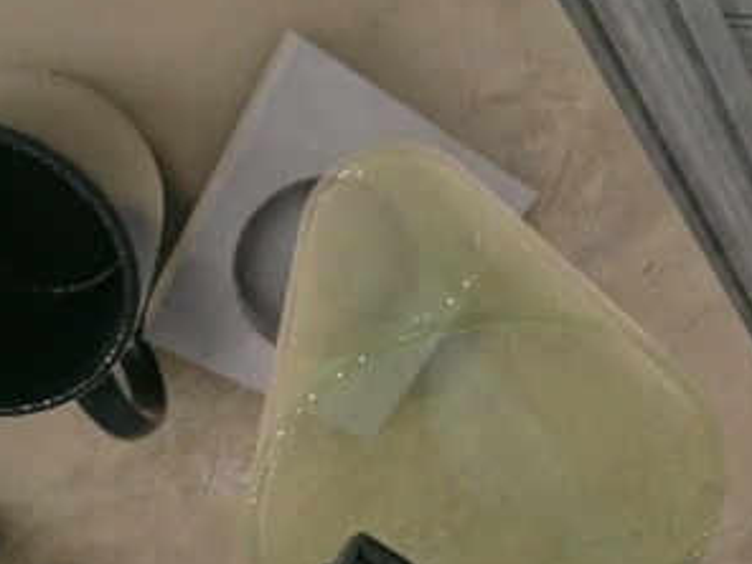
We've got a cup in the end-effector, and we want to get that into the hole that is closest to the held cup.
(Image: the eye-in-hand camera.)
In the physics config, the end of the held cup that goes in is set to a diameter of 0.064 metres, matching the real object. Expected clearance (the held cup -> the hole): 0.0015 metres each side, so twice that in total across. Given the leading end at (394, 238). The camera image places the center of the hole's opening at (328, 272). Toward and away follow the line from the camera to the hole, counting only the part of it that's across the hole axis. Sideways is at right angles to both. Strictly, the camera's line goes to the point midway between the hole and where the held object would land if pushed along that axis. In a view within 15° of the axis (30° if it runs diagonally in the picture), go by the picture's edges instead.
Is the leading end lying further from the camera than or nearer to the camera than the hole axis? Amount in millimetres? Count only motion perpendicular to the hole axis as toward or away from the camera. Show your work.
Leading end at (394, 238), hole at (328, 272)
Gap along the axis ≈ 22.1 mm
Pushed straight in, it lands at (381, 220)
Its miss has a component of 17.5 px nearer to the camera
Scale that way ≈ 2.76 px/mm
Offset = 17.5 / 2.76 = 6.3 mm
=> Nearer, 6.3 mm

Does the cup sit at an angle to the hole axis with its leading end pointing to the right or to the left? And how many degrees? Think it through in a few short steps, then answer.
Leading end at (394, 238)
50 mm back along its center line: (416, 303)
If it were straight, that would be at (435, 290)
The difference has a component of 22.6 px to the left
At about 3.81 px/mm, that's 22.6 / 3.81 = 5.9 mm
Its back end leans asin(5.9 / 50) = 7° that way, so its leading end points to the right
=> Right, 7°

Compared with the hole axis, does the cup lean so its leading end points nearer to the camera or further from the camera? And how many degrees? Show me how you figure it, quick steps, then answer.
If it were straight, the cup would be seen about 20° from end-on
It's seen about 21° from end-on
Its back end leans 21 - 20 = 1° further from the camera, so its leading end points nearer to the camera
=> Nearer, 1°

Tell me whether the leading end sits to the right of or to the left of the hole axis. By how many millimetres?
Right, 25.0 mm

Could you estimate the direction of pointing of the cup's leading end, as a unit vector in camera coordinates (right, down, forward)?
[-0.07, -0.54, 0.84]

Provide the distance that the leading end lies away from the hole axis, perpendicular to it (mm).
25.8 mm
